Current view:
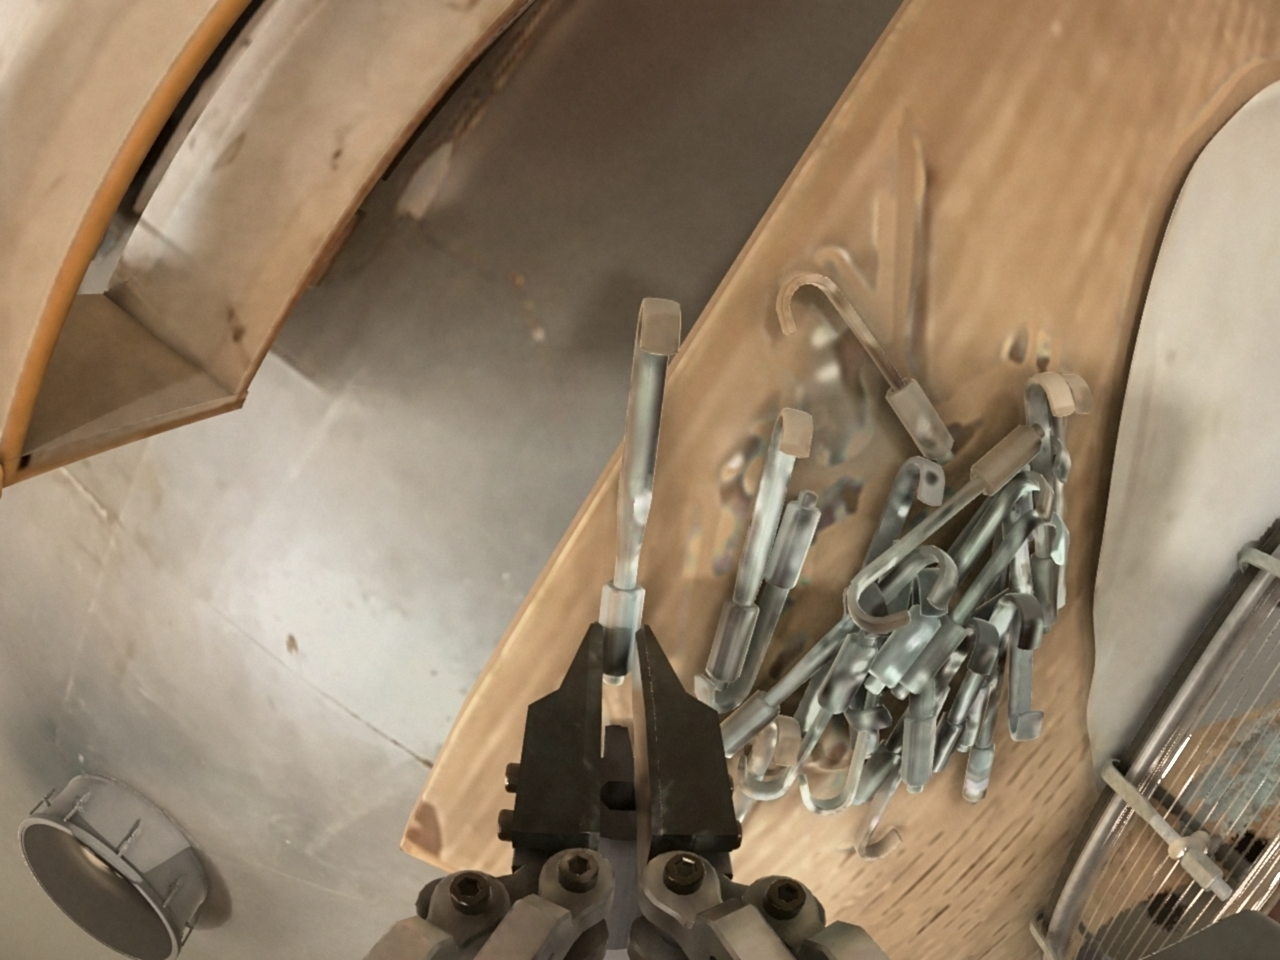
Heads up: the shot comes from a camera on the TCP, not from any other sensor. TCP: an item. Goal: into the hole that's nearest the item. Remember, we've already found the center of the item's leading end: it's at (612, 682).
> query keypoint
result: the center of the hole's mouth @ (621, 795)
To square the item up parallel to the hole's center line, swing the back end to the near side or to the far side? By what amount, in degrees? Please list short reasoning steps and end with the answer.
If it were straight, the item would be seen about 60° from end-on
It's seen about 59° from end-on
Its back end leans 60 - 59 = 1° to the near side, so its leading end points to the far side
=> far side, 1 deg

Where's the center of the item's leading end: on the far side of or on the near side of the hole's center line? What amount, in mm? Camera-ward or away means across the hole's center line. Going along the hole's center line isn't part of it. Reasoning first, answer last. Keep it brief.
Leading end at (612, 682), hole at (621, 795)
Gap along the axis ≈ 25.4 mm
Pushed straight in, it lands at (603, 772)
Its miss has a component of 21.2 px to the far side
Scale that way ≈ 2.63 px/mm
Offset = 21.2 / 2.63 = 8.1 mm
=> far side, 8.1 mm
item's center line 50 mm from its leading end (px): (639, 459)
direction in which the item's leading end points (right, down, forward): [-0.12, 0.97, 0.23]
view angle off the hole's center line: 50 deg
